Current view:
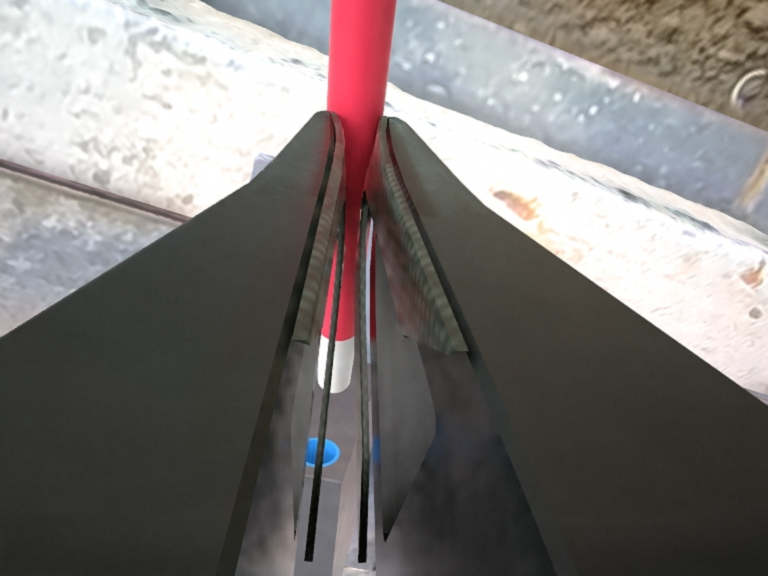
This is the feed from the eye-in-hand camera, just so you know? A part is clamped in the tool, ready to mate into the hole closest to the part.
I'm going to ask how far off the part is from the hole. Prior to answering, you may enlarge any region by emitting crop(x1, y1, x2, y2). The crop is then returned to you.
crop(200, 220, 460, 480)
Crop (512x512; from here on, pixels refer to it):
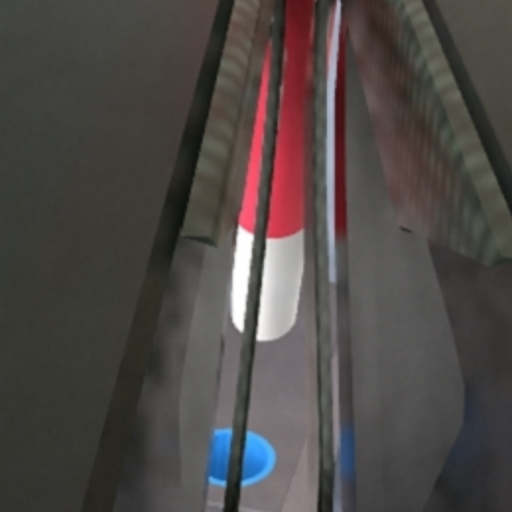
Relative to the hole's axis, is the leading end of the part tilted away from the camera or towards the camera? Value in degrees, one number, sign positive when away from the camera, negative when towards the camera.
21
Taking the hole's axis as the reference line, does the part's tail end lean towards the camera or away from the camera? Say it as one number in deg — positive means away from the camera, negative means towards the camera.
-21
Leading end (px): (263, 318)
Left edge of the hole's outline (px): (194, 454)
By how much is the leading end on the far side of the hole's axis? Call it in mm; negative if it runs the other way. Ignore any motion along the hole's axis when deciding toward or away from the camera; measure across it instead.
-2.6
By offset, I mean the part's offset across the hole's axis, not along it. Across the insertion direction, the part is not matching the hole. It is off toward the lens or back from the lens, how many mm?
Toward the lens, 2.6 mm.
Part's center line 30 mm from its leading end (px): (277, 145)
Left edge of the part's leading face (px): (231, 316)
